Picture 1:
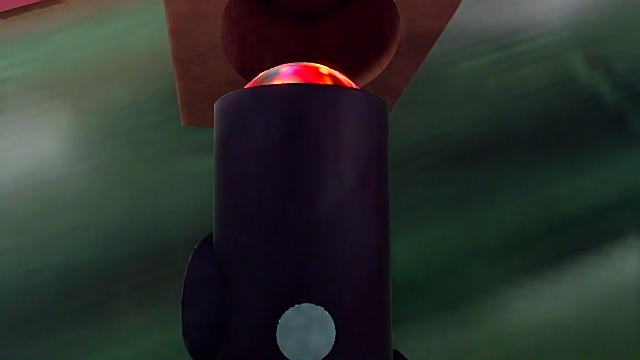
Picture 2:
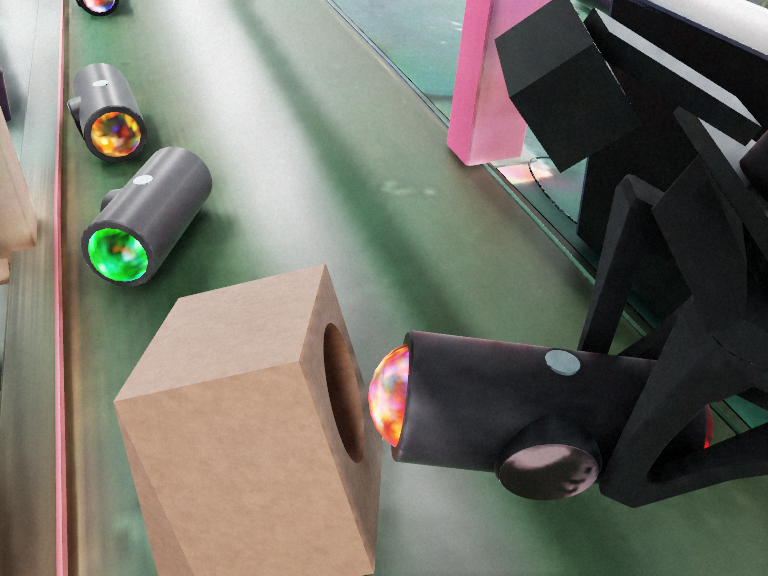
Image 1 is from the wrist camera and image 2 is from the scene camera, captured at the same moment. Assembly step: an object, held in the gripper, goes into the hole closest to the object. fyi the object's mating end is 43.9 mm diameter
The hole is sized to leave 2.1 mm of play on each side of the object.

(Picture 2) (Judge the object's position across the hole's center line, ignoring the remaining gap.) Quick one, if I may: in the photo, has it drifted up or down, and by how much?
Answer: Down, 1.4 mm
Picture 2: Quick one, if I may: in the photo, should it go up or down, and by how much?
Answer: Up, 1.4 mm
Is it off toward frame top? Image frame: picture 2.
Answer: No
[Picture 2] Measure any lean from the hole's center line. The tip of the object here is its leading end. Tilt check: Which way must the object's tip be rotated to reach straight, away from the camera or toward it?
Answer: The tip must be rotated 15° away from the camera.
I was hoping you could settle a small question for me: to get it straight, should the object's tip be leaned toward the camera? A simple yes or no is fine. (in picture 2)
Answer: No
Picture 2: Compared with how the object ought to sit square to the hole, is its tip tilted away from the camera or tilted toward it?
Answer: Toward it
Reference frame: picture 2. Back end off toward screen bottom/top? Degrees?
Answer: Toward screen bottom, 18°
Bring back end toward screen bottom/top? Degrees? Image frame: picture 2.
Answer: Toward screen top, 18°
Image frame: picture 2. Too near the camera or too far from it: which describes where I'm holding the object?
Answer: Too near the camera.
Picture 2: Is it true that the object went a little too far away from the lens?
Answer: No
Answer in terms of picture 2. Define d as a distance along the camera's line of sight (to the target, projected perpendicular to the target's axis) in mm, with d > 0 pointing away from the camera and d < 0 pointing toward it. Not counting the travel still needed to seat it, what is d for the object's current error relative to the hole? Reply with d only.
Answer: -2.4
